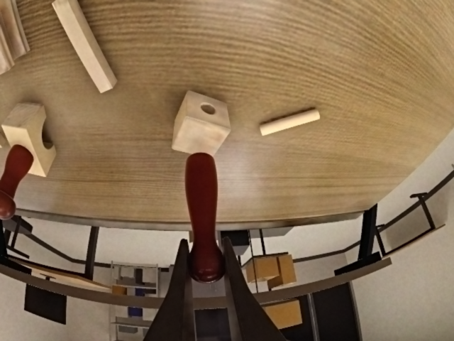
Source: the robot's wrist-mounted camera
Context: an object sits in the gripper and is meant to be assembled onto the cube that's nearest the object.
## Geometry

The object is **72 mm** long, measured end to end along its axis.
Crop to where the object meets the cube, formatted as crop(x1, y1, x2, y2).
crop(70, 40, 310, 280)
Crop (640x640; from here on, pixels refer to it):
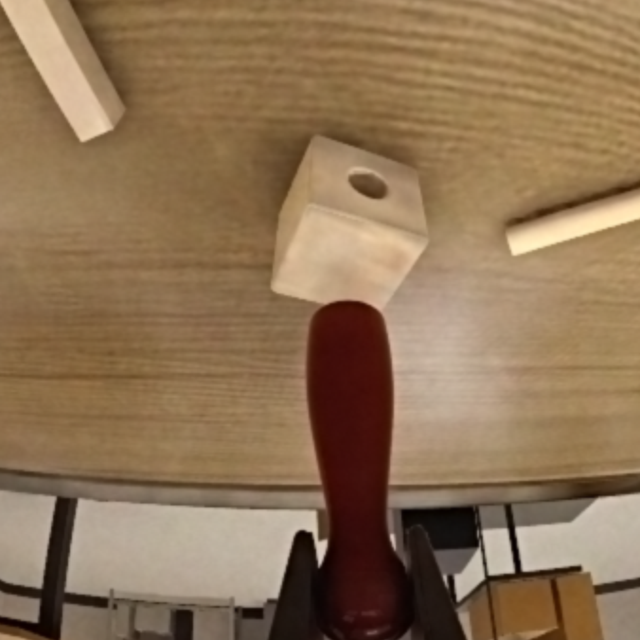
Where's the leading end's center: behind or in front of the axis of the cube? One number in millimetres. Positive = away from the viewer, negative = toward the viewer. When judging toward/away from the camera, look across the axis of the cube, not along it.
7.6
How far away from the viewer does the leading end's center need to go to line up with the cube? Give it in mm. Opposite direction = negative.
-7.6
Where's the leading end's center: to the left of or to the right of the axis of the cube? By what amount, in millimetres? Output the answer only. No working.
0.0 mm
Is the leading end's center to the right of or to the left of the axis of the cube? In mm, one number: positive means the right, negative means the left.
0.0
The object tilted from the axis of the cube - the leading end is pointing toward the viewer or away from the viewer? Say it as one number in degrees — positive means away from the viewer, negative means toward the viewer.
1
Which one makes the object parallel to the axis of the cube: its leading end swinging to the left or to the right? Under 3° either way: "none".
none
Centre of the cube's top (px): (346, 268)
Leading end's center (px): (347, 324)
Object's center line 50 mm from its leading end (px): (356, 534)
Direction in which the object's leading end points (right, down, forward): [-0.10, -0.79, 0.60]
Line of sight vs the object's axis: 50°
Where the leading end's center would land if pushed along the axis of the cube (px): (346, 290)
